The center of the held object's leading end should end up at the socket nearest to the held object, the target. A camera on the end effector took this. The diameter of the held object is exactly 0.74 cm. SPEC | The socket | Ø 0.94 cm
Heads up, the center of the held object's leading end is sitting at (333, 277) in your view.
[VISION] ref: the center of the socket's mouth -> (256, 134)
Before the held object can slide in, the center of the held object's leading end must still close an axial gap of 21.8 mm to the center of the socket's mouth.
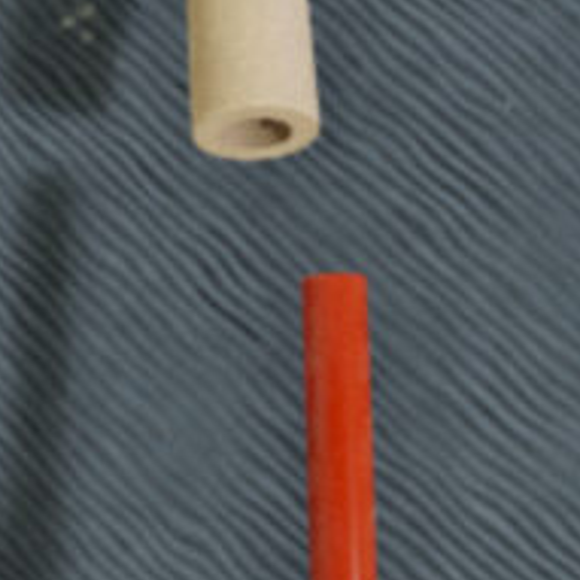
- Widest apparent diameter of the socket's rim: 73 px
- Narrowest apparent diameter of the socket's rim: 31 px
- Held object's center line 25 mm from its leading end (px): (340, 497)
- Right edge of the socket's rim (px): (292, 131)
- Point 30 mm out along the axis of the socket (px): (273, 365)
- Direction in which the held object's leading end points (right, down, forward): [-0.03, -0.95, 0.31]
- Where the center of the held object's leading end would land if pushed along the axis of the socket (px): (316, 105)
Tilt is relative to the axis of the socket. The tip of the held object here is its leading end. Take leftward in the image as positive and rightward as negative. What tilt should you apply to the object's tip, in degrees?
4°
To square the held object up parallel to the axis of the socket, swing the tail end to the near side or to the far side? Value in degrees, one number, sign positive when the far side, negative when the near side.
-9
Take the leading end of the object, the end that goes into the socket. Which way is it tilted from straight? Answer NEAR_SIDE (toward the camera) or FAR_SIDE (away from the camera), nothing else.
NEAR_SIDE
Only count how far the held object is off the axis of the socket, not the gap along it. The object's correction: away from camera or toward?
Away from the camera.
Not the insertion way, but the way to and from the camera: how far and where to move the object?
6.7 mm farther from the camera
